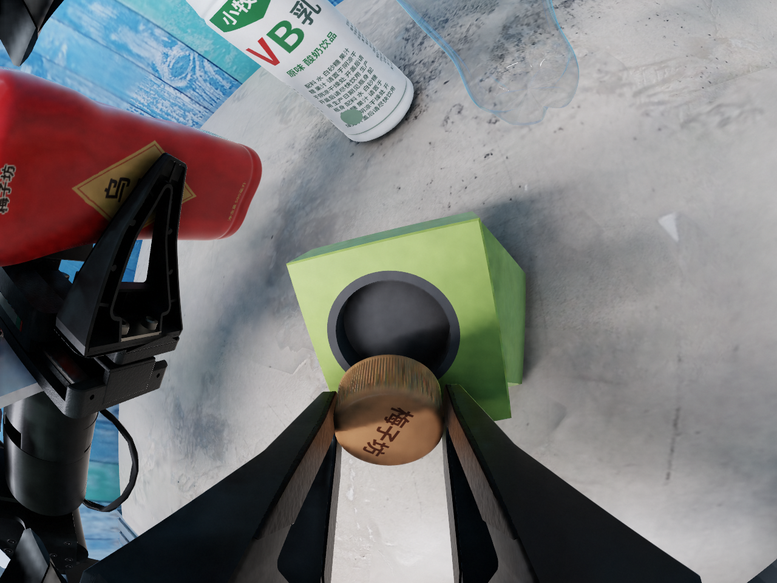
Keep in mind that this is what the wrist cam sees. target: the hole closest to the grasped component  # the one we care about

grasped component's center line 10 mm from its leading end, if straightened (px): (384, 416)
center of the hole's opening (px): (392, 336)
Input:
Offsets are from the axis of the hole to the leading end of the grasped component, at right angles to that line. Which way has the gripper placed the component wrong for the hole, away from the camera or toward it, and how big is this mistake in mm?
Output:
Away from the camera, 17.1 mm.
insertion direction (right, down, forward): [0.14, -0.29, 0.95]
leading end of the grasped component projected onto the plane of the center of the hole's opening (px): (391, 388)
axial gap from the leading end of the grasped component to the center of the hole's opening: 4.3 mm
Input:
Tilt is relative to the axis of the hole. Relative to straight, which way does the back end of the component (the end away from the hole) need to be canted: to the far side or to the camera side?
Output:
Camera side
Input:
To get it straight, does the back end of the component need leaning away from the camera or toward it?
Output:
Toward the camera
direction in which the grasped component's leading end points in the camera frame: [0.02, -0.39, 0.92]
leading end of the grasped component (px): (389, 396)
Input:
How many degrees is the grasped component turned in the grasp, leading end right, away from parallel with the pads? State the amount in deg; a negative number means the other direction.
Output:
0.3
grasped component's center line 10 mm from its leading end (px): (388, 419)
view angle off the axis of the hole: 25.3°
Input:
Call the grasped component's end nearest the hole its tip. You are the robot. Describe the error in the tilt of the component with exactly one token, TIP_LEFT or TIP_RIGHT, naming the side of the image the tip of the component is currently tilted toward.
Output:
TIP_LEFT
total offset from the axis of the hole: 17.5 mm
